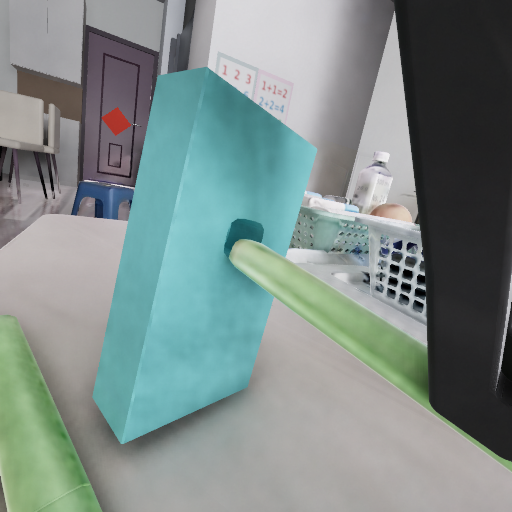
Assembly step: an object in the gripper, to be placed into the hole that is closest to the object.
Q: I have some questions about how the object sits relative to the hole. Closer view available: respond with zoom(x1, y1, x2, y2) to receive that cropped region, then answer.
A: zoom(130, 140, 400, 410)
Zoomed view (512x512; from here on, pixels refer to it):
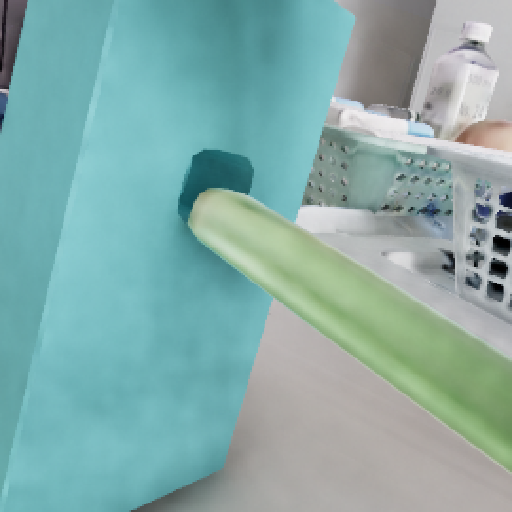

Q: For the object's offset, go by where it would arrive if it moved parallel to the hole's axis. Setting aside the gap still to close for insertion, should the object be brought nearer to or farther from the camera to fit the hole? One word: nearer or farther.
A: farther

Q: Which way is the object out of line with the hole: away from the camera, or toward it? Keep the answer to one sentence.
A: It is out of line toward the camera.

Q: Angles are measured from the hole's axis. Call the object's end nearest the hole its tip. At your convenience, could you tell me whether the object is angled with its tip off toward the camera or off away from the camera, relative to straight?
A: Toward

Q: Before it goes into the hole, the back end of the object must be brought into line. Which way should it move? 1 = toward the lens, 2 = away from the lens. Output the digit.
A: 1

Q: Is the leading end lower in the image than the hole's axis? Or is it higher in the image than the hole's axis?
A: Lower

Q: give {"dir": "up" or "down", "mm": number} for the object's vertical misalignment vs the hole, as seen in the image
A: {"dir": "down", "mm": 3.6}

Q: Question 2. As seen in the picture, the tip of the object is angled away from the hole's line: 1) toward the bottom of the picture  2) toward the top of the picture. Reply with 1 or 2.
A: 2

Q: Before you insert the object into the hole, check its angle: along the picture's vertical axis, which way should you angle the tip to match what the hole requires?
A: Down
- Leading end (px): (209, 207)
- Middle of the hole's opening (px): (218, 189)
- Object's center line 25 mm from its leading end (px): (319, 281)
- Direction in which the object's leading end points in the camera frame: [-0.72, -0.48, 0.50]
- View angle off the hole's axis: 49°
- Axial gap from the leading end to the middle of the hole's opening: 3.3 mm
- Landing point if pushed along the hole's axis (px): (197, 202)
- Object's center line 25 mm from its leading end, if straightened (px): (323, 253)
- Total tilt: 12°
